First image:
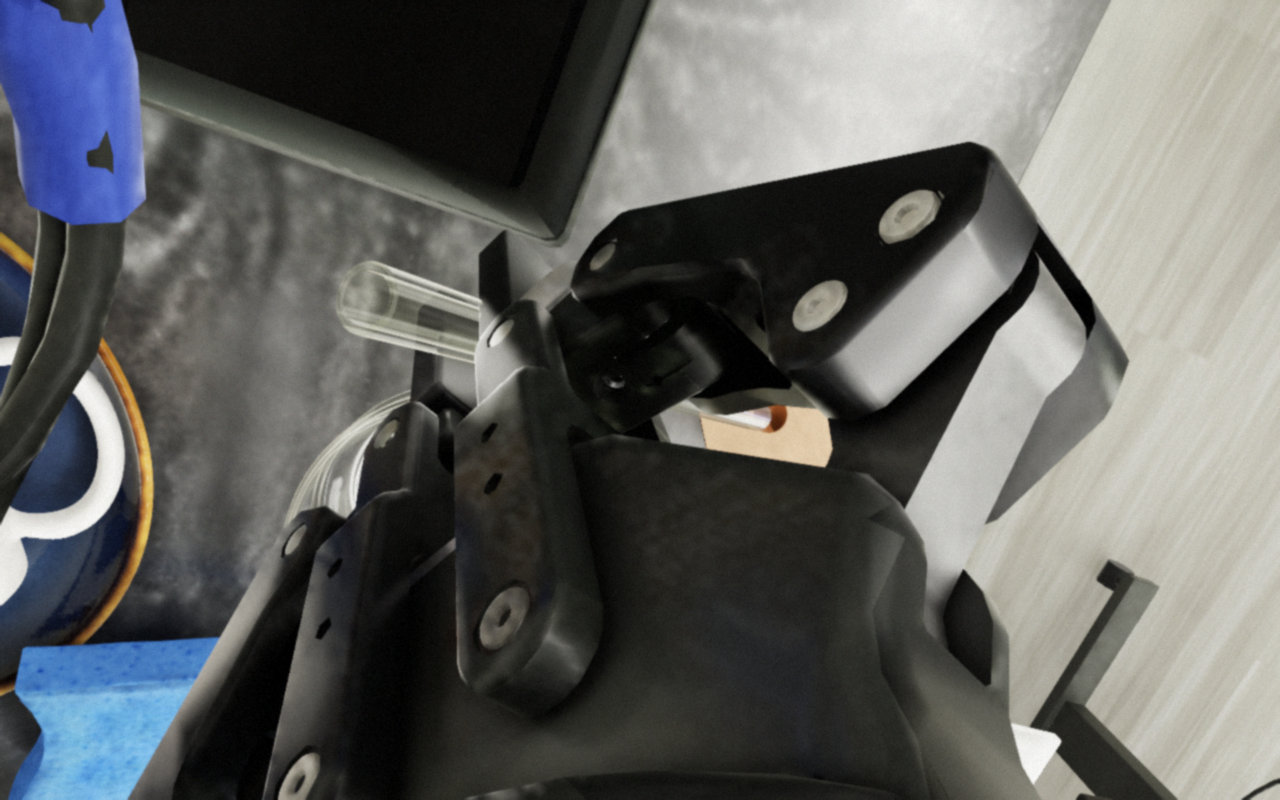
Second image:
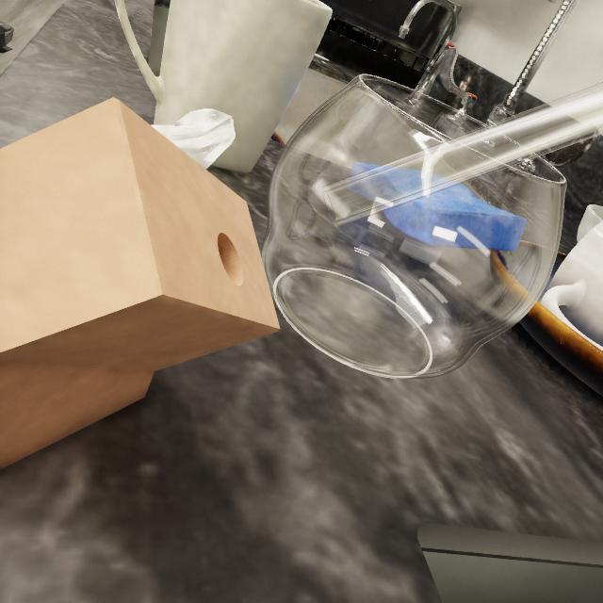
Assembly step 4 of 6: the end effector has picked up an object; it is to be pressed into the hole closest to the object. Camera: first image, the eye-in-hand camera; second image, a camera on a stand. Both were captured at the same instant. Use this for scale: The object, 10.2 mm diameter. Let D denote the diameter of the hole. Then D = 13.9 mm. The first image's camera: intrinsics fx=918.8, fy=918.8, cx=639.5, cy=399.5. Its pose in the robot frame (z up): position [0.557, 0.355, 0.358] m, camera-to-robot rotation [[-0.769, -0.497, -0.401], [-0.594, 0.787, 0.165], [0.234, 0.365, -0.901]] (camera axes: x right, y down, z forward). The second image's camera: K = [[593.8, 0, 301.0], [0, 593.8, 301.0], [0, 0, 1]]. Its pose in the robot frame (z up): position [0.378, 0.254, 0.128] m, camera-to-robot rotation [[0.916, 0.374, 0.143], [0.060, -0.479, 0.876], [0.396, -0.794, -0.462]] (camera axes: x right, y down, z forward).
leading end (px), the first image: [757, 415]
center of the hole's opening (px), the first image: [768, 414]
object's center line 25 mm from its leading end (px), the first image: [737, 409]
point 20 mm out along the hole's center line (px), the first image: [755, 410]
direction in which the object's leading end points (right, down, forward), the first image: [0.37, 0.09, 0.93]
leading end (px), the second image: [329, 207]
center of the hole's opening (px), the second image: [230, 259]
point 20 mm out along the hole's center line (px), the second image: [305, 232]
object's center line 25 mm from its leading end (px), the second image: [432, 169]
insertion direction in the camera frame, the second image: [-0.92, 0.31, 0.23]
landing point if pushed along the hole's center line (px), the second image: [224, 246]
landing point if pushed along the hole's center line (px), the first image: [775, 421]
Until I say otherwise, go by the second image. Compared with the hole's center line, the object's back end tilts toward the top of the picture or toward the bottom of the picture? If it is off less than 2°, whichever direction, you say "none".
none
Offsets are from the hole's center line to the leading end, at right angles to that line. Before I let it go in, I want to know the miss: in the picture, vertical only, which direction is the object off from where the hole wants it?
Up
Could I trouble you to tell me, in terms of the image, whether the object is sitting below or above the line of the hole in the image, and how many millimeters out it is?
Above, 3.6 mm
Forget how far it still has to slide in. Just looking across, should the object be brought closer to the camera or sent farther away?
farther away
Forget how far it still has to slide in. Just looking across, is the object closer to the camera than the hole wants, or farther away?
closer
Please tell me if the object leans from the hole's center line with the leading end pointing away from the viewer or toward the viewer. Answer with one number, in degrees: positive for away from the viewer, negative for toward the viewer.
0
